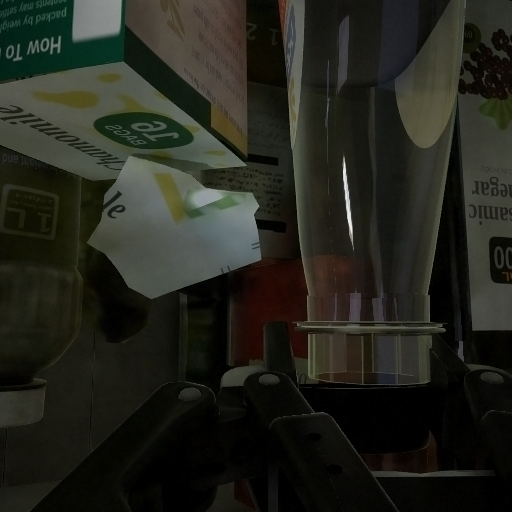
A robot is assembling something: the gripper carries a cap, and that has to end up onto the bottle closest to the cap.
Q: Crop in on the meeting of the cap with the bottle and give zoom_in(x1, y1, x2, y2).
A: zoom_in(160, 232, 440, 512)
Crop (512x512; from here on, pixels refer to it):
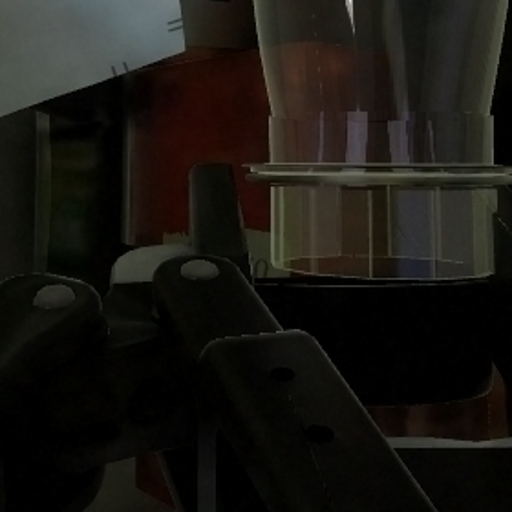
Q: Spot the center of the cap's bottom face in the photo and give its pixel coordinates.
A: (354, 279)
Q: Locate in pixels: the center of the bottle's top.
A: (380, 266)
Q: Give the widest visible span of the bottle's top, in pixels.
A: 225 px
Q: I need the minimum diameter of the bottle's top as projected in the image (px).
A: 23 px
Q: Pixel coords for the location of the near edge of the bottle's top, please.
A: (382, 279)
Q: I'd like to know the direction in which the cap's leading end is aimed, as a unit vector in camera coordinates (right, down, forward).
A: [-0.01, -0.98, 0.20]
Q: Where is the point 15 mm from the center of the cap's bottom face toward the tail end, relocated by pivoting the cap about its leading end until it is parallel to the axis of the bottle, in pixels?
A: (355, 378)
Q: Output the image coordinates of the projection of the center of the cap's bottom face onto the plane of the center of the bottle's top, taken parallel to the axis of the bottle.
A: (354, 265)
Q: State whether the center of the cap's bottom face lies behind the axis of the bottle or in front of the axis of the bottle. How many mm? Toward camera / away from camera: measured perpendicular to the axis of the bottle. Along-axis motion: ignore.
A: Can't tell exactly from this view: somewhere between 8 mm in front and 4 mm behind. A closer look or another angle would help.
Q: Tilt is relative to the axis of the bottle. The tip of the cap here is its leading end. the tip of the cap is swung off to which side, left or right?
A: left
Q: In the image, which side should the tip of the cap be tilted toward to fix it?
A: Right
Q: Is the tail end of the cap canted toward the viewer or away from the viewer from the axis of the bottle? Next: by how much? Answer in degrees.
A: Toward, 4°
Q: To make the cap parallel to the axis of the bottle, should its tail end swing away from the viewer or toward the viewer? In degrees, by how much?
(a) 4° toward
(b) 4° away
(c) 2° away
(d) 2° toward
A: b
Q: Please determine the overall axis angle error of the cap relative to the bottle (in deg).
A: 5°
